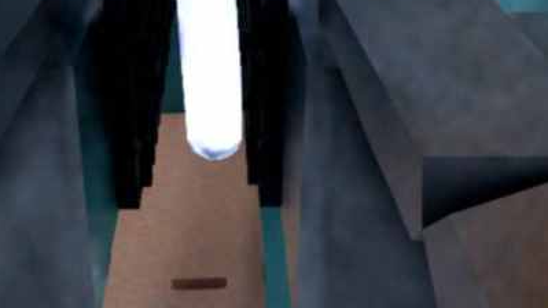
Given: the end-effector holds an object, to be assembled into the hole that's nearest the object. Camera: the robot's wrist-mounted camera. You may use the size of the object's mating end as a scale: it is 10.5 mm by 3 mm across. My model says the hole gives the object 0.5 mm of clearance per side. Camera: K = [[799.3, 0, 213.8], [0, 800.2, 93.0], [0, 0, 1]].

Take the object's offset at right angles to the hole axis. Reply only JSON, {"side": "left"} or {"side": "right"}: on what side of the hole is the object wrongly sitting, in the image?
{"side": "right"}
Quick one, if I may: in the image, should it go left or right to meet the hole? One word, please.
left
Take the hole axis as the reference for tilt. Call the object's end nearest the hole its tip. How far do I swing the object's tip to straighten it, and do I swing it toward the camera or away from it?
9°, toward the camera
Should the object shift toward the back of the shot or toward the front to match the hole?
Toward the front
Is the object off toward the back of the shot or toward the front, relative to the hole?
Toward the back
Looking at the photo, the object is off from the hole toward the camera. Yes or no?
No
